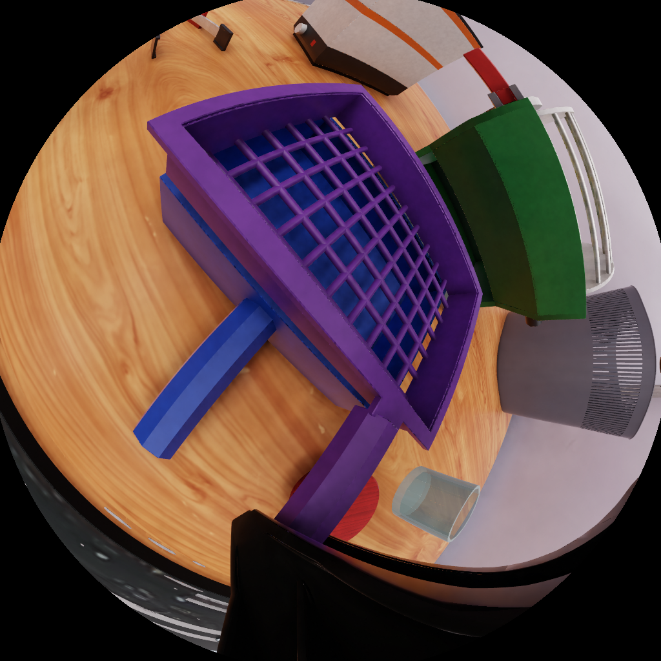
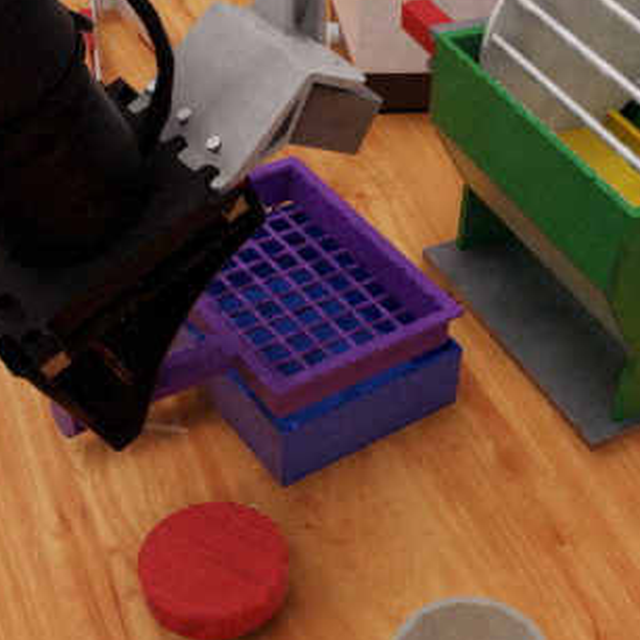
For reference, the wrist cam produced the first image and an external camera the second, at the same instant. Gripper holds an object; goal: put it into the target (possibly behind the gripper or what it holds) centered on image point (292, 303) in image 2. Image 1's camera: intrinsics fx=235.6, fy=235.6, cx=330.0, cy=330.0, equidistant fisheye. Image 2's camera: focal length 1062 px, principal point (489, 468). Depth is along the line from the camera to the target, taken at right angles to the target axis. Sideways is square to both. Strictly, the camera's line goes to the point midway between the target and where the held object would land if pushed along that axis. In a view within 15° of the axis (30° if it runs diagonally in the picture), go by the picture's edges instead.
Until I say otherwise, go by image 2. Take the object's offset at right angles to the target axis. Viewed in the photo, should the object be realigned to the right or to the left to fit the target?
Right

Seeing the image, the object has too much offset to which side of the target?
The left

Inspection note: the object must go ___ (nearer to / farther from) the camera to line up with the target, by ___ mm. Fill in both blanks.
Farther from, 5.6 mm
